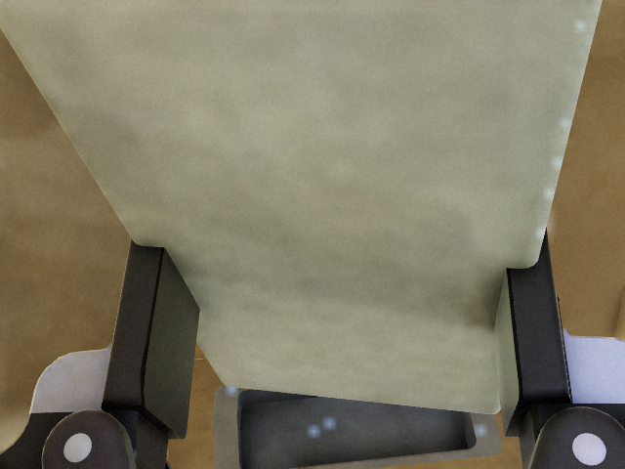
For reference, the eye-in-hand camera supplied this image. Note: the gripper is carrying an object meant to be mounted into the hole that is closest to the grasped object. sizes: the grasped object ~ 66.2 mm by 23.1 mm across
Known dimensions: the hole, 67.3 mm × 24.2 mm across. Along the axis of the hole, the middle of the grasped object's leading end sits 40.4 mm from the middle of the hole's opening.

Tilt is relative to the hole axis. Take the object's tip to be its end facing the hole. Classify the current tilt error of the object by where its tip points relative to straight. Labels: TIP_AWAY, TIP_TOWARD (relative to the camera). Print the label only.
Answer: TIP_AWAY
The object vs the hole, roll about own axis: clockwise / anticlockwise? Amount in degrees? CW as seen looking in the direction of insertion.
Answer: 15° clockwise
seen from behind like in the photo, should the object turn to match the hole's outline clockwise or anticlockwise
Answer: anticlockwise
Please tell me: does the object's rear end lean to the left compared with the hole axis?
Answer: Yes
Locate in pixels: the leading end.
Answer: (361, 357)
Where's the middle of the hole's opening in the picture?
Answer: (354, 419)
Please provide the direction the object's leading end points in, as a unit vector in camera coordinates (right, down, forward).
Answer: [0.13, 0.55, 0.82]
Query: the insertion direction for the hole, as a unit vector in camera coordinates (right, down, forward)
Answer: [0.00, 0.57, 0.82]
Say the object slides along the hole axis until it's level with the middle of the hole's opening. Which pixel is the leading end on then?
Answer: (352, 417)
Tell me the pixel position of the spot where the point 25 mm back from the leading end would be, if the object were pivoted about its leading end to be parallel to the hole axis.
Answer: (368, 307)
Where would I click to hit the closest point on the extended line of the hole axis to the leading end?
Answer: (363, 359)
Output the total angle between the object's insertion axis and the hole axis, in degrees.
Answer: 8
